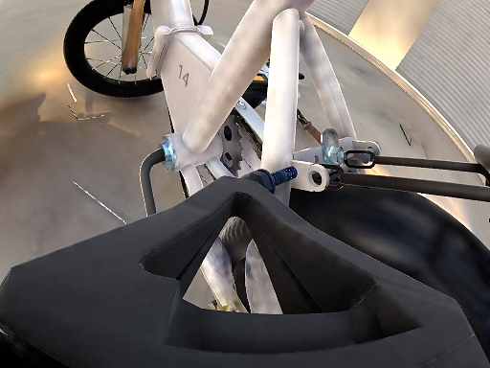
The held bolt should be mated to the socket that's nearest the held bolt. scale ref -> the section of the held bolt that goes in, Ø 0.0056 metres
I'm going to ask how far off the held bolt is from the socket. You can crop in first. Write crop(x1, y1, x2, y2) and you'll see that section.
crop(230, 130, 330, 230)
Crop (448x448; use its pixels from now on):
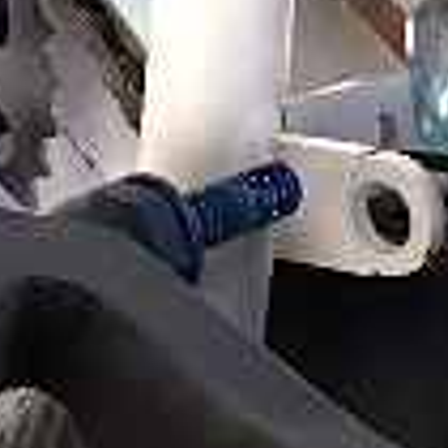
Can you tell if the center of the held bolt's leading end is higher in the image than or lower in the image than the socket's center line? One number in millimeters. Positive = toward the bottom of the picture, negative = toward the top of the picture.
-6.6
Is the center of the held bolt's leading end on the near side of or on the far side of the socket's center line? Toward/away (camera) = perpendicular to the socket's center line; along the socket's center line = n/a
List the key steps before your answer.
Leading end at (279, 188), socket at (380, 217)
Gap along the axis ≈ 5.3 mm
Pushed straight in, it lands at (312, 176)
Its miss has a component of 47.6 px to the far side
Scale that way ≈ 7.62 px/mm
Offset = 47.6 / 7.62 = 6.2 mm
Answer: far side
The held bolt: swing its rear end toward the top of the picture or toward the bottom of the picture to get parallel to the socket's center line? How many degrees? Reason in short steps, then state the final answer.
Leading end at (279, 188)
10 mm back along its center line: (211, 215)
If it were straight, that would be at (212, 214)
The difference has a component of 0.5 px toward the bottom of the picture
At about 10.84 px/mm, that's 0.5 / 10.84 = 0.0 mm
Its rear end leans asin(0.0 / 10) = 0° that way
Answer: 0°
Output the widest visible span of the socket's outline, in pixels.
73
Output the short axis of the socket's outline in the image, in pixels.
56
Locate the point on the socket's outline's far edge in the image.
(354, 228)
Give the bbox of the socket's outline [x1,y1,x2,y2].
[351, 182, 410, 252]
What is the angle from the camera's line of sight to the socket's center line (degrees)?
38
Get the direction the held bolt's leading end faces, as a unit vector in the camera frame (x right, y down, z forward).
[0.77, -0.28, 0.57]
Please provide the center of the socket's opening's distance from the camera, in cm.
10.3 cm
